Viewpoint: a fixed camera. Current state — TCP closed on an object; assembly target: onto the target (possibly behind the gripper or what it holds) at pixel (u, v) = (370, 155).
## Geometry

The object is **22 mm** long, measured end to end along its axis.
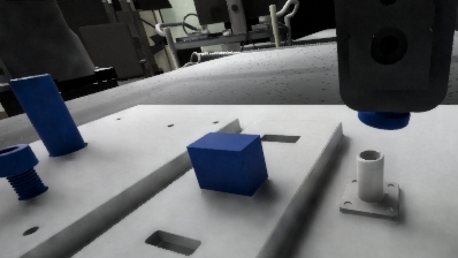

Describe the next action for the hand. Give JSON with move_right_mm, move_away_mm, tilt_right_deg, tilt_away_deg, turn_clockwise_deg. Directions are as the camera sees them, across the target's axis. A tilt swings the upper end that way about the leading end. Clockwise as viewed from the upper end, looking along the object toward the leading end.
{"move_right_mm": -3.4, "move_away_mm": 2.2, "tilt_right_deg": -9, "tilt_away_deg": 1, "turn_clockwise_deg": 0}
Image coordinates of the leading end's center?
(382, 119)
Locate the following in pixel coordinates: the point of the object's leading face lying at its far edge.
(381, 111)
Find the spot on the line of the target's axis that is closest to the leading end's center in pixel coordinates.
(369, 117)
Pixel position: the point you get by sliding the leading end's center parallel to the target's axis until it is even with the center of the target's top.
(381, 159)
